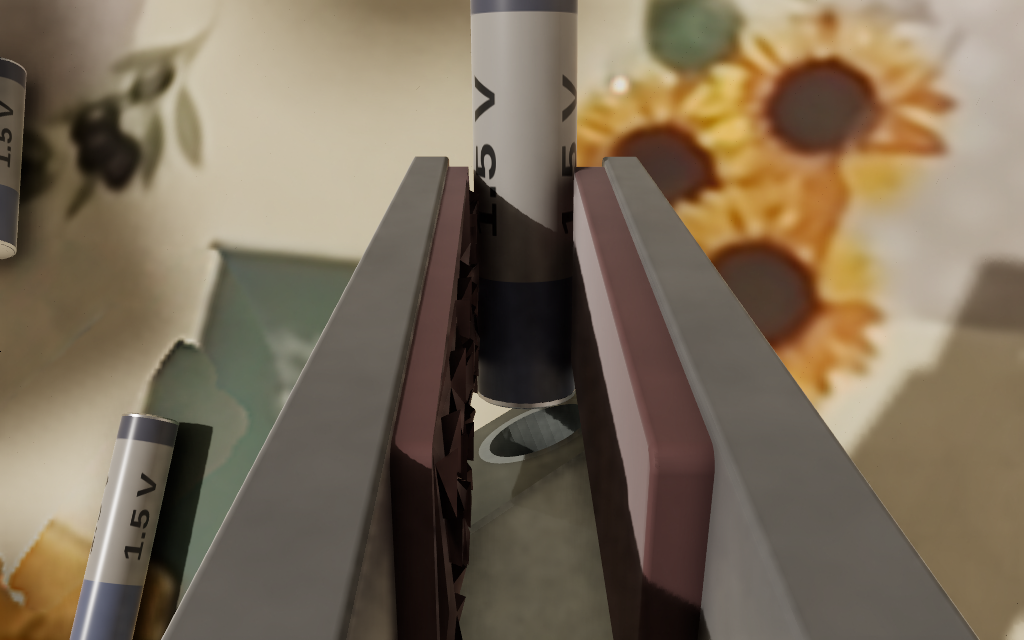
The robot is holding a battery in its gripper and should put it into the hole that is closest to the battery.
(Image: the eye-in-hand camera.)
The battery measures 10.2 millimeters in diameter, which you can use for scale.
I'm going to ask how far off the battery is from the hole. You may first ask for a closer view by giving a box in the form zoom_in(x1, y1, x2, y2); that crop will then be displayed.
zoom_in(160, 20, 710, 570)
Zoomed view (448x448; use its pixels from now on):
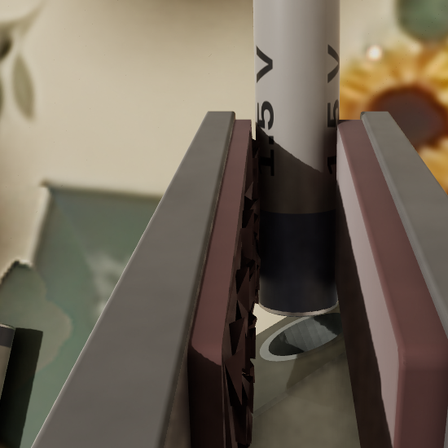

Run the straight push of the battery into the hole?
No. Tilt the battery's tail end 21 degrees to the left, pivoting on its leading end. Then guide it straight in.

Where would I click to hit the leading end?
(298, 313)

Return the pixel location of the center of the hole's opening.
(308, 333)

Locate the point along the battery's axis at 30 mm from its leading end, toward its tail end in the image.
(297, 75)

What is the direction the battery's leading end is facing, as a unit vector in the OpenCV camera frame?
[0.01, 0.97, 0.24]

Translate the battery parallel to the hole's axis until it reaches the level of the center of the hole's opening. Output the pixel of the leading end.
(307, 335)
